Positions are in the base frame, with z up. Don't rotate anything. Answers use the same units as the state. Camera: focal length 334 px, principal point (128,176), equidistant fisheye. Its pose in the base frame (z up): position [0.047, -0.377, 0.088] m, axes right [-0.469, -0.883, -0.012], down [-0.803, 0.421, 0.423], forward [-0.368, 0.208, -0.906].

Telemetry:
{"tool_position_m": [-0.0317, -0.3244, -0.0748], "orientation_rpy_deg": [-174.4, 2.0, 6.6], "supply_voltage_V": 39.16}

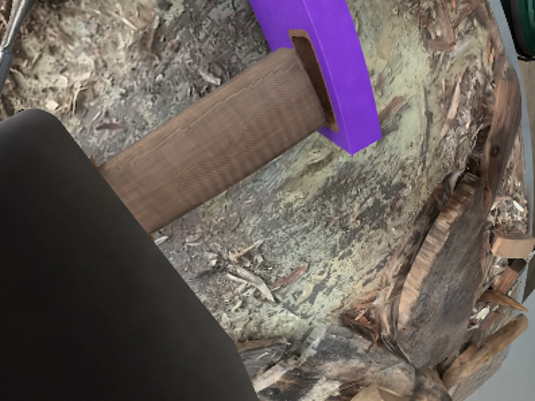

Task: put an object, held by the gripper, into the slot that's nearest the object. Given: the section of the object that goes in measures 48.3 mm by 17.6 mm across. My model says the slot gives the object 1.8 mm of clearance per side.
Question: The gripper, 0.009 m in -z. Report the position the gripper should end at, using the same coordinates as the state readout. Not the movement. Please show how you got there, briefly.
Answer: Now at [-0.0317, -0.3244, -0.0748]
Move by [0.0000, 0.0000, -0.0090]
x: -0.0317 + 0.0000 = -0.0317
y: -0.3244 + 0.0000 = -0.3244
z: -0.0748 - 0.0090 = -0.0838
Final answer: [-0.0317, -0.3244, -0.0838]
